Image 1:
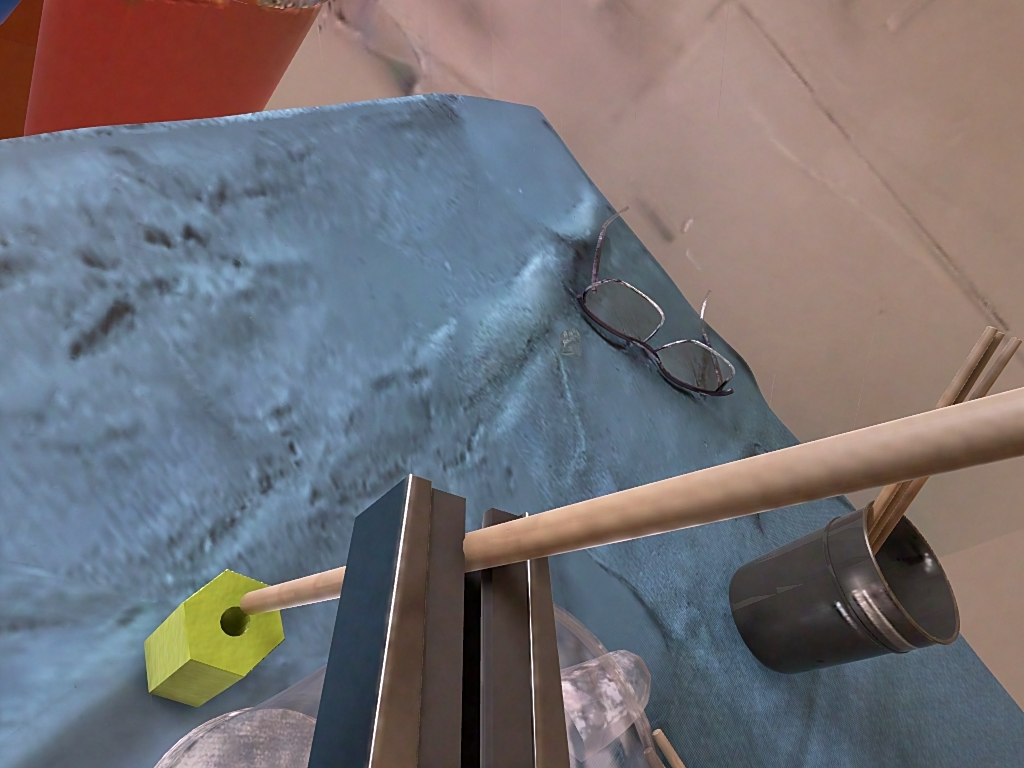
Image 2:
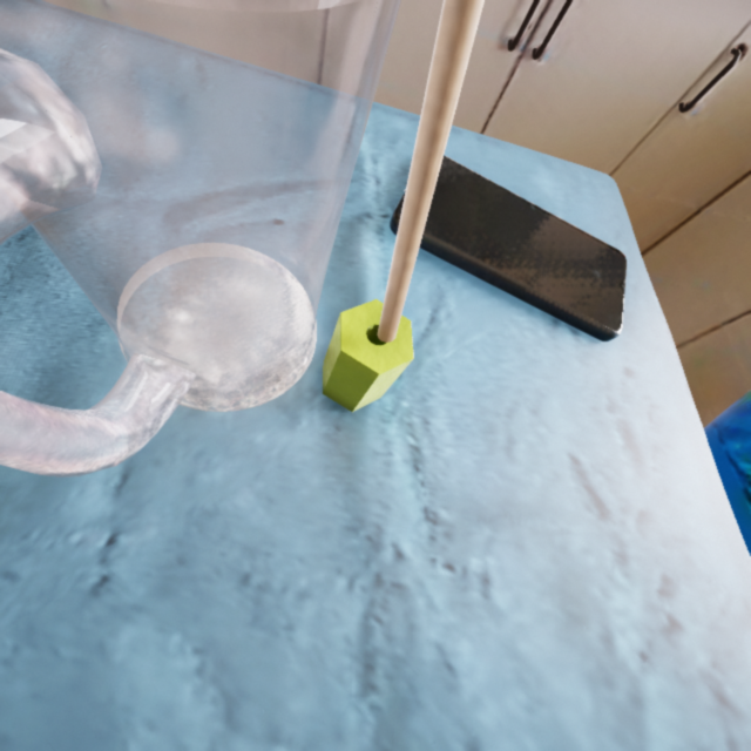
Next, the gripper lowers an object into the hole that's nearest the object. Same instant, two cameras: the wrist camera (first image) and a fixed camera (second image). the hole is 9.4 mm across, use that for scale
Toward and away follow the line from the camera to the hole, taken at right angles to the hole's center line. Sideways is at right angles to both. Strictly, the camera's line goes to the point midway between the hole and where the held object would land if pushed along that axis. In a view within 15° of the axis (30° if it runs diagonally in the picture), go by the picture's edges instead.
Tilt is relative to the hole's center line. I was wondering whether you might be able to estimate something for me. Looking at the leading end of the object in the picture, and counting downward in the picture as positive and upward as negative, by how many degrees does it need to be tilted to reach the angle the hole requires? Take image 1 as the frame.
+12°
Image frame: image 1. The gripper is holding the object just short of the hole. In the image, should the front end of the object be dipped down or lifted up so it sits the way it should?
down
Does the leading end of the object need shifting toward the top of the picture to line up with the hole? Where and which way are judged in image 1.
no
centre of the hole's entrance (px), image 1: (235, 621)
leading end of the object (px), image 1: (250, 603)
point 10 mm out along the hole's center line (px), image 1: (246, 612)
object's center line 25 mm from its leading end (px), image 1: (278, 597)
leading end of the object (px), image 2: (386, 335)
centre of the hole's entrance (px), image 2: (377, 334)
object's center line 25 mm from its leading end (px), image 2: (397, 287)
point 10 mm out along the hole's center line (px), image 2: (385, 321)
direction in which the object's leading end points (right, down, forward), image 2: [-0.12, 0.53, 0.84]
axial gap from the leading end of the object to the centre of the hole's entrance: 6.9 mm
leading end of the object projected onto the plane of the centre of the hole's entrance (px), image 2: (381, 344)
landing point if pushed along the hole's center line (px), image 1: (243, 609)
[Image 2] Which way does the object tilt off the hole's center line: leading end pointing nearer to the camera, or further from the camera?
nearer
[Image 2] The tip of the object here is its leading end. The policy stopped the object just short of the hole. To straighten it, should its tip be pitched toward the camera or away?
Its tip should be pitched away from the camera.
